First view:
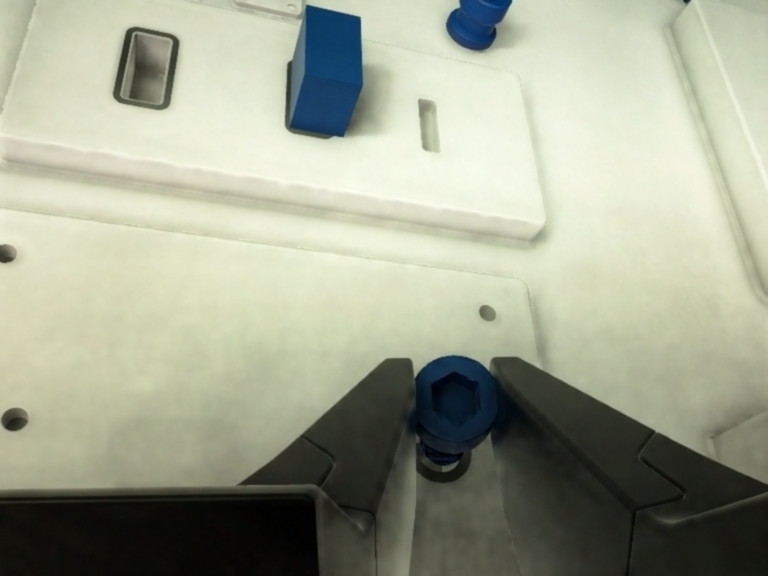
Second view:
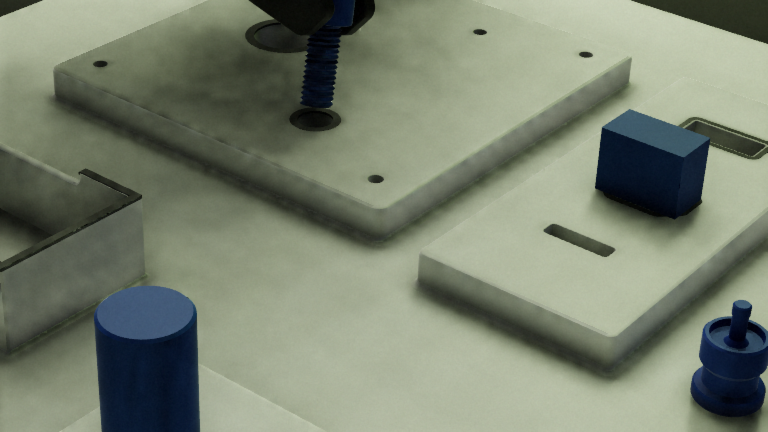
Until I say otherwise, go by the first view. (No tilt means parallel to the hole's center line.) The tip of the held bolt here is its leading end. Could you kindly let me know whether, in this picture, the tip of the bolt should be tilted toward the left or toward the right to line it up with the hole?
The tip should be tilted toward the left.
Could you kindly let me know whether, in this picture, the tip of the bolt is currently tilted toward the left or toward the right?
The tip is tilted toward the right.
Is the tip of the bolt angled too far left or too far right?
Too far right
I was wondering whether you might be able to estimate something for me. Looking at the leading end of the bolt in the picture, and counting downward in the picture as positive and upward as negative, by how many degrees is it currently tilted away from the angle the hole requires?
-8°
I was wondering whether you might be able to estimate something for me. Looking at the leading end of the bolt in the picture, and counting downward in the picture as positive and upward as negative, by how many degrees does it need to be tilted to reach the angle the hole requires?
+8°
